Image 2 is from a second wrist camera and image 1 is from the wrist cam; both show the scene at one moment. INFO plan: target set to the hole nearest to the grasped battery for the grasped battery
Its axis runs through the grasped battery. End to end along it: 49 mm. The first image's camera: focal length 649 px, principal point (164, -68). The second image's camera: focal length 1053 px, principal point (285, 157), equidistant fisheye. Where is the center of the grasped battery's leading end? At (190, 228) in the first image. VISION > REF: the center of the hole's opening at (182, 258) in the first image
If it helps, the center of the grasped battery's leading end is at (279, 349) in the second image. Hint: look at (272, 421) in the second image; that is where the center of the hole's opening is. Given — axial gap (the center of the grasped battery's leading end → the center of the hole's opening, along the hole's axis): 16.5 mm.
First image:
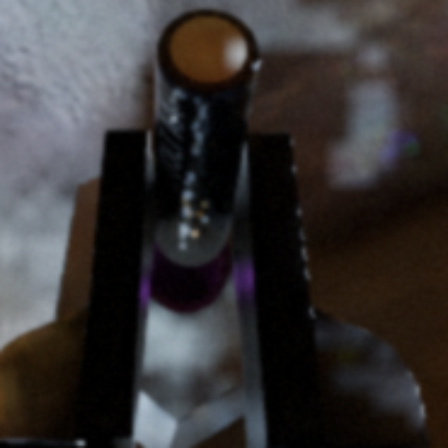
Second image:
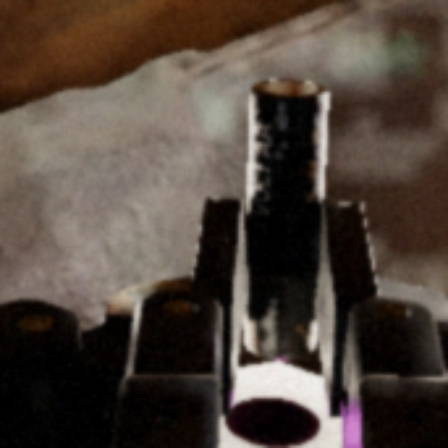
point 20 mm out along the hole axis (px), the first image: (192, 209)
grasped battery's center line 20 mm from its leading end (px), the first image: (200, 171)
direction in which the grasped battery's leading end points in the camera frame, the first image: [-0.05, 0.75, 0.66]
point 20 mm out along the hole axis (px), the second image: (281, 328)
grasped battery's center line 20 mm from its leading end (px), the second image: (287, 249)
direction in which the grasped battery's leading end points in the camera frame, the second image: [-0.07, 0.95, 0.29]
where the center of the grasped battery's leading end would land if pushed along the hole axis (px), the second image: (272, 426)
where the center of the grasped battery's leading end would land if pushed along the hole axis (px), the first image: (182, 268)
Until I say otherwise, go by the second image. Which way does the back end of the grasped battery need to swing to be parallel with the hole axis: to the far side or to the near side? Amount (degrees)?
1° to the far side
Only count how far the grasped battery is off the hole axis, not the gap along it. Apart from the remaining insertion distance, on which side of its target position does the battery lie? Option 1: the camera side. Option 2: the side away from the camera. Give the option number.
1
